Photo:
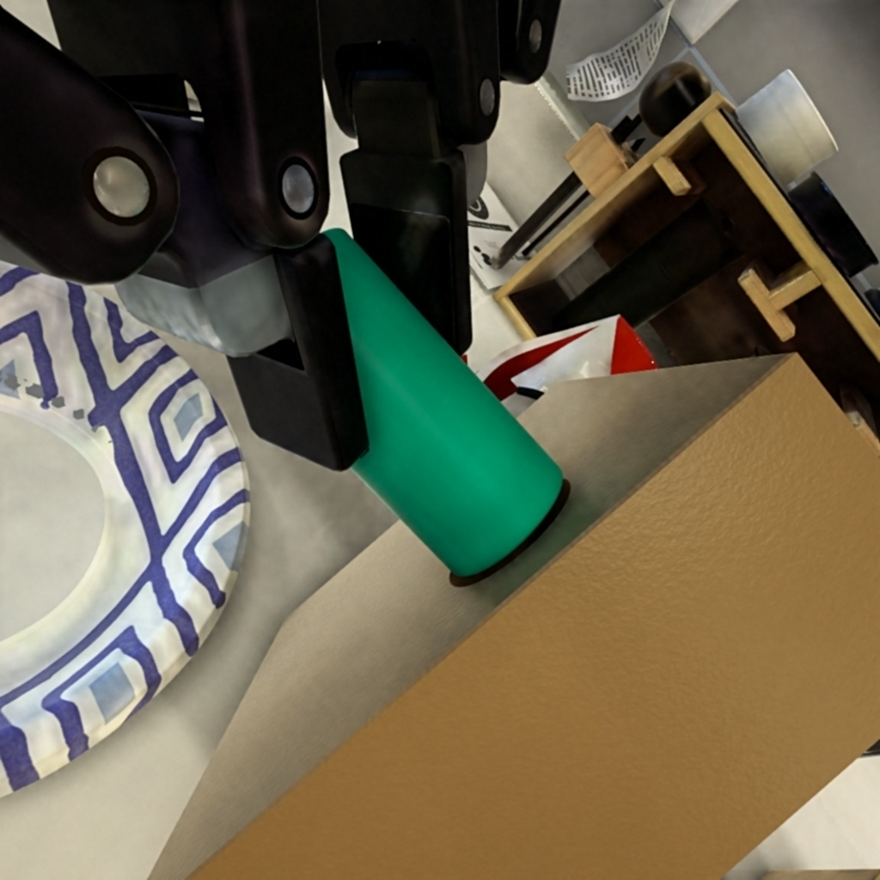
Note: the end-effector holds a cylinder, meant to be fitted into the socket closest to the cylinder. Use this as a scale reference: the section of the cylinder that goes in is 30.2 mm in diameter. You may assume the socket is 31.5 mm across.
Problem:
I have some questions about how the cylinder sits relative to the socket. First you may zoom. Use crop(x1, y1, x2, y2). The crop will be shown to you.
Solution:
crop(330, 350, 660, 680)
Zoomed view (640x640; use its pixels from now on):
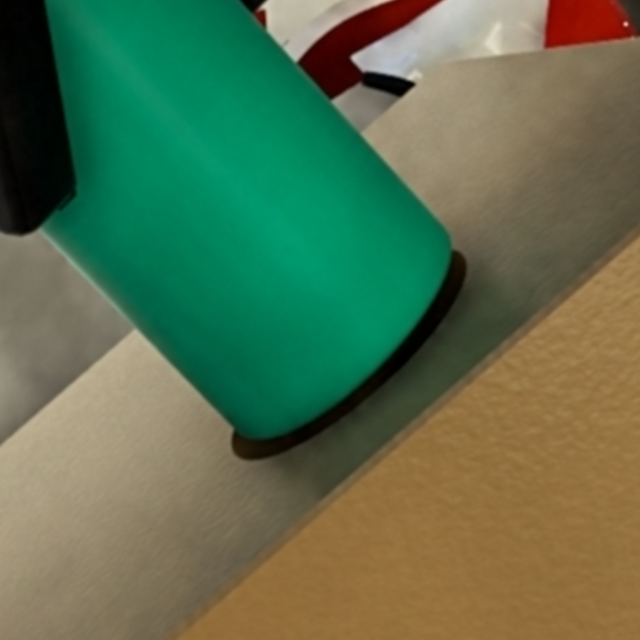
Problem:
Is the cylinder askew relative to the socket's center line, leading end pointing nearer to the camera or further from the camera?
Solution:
Further
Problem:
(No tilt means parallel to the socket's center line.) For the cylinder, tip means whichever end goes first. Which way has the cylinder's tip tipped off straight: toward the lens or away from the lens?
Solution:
Away from the lens, by 3°.
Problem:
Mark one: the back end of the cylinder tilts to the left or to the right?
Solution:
left
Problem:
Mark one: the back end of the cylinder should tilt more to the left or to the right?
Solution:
right
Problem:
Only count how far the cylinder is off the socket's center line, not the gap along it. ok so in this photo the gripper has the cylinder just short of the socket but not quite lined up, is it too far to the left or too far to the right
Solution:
too far to the right
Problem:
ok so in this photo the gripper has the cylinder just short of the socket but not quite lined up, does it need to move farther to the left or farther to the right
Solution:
farther to the left
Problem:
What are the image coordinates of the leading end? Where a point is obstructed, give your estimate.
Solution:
(342, 330)
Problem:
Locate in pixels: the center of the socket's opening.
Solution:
(345, 349)
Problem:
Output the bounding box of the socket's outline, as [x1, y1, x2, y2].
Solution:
[231, 249, 466, 459]
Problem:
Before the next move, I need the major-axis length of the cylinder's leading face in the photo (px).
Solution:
291 px
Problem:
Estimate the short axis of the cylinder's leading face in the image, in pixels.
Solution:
98 px
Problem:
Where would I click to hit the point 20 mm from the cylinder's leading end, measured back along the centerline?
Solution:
(207, 192)
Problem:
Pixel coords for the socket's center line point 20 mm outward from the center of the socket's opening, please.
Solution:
(220, 206)
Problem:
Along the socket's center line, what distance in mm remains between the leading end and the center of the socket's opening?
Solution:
2.4 mm
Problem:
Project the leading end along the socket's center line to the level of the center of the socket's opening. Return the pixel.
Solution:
(356, 347)
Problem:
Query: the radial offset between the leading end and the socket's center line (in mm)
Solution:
2.2 mm
